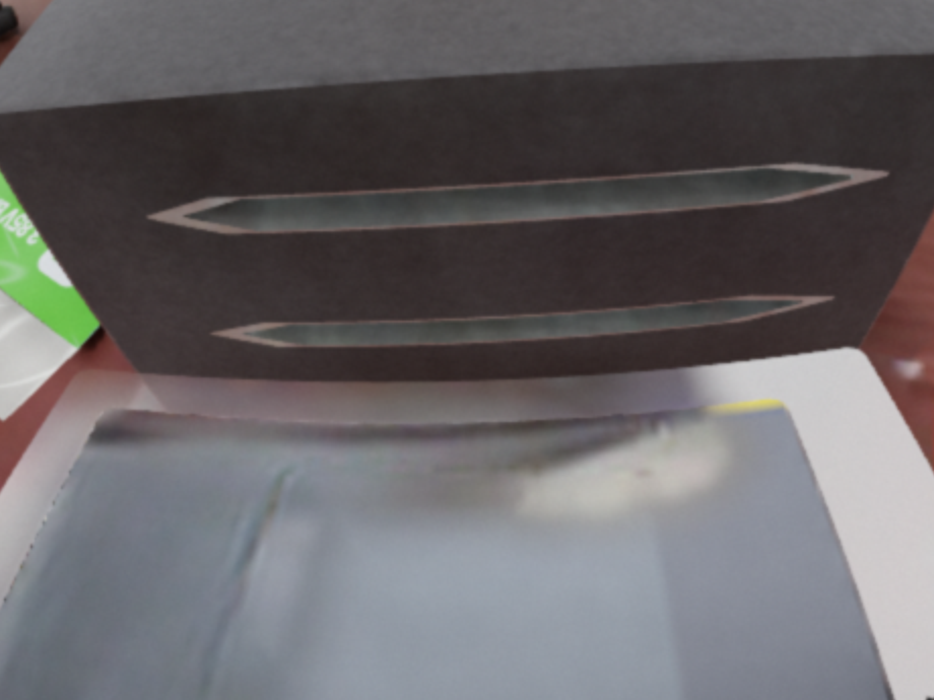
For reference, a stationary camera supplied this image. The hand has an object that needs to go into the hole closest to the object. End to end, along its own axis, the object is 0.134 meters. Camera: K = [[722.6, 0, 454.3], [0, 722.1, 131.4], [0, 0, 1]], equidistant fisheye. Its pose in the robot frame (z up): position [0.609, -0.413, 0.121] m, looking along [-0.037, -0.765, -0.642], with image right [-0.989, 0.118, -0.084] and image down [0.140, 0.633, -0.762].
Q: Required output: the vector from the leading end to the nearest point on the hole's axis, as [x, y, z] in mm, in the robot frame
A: [-8.3, 1.0, -0.3]
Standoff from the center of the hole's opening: 23.0 mm
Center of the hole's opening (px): (522, 202)
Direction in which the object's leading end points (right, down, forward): [0.03, -0.43, 0.90]
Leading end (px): (449, 376)
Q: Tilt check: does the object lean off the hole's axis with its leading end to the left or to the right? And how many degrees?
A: 0°
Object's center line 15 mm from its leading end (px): (443, 503)
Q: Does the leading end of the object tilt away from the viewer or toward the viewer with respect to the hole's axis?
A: Away
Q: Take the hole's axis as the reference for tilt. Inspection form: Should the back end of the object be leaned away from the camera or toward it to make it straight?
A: The back end should be leaned 15° away from the camera.
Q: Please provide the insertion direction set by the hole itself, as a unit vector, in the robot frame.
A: [-0.12, -0.99, 0.00]
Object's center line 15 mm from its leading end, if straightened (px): (447, 523)
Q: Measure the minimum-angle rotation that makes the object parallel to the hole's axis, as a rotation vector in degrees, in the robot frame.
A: [-15, 2, 0]
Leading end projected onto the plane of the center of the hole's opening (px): (451, 205)
